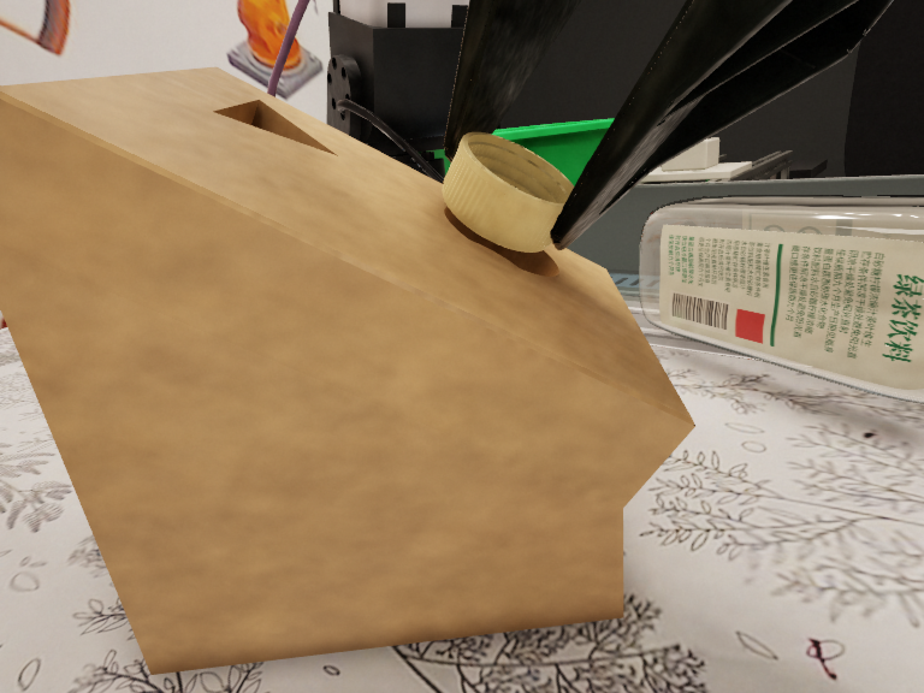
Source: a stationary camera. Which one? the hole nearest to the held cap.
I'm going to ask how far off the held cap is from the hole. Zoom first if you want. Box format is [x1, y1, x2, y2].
[340, 80, 620, 360]
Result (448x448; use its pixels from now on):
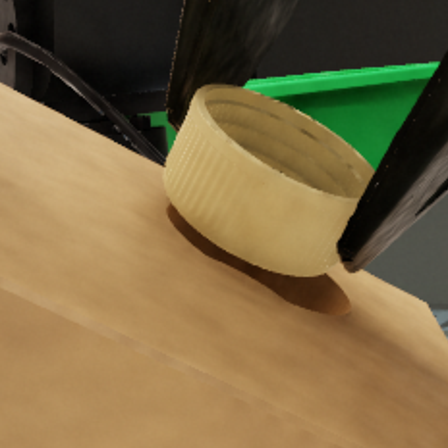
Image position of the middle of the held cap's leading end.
(249, 219)
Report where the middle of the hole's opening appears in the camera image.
(260, 256)
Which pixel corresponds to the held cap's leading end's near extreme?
(227, 255)
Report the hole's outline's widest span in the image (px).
209 px
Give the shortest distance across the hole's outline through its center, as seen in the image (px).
53 px
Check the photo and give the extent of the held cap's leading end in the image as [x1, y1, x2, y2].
[160, 164, 334, 281]
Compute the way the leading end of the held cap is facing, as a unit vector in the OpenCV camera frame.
[-0.42, 0.70, 0.58]
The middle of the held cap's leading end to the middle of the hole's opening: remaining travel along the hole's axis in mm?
4.0 mm
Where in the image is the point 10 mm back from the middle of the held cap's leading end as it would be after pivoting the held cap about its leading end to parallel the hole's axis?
(281, 159)
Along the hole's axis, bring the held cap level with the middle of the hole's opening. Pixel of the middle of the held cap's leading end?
(236, 242)
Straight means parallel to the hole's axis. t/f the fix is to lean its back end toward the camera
false
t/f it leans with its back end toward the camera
true
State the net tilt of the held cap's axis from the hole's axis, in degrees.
10 deg
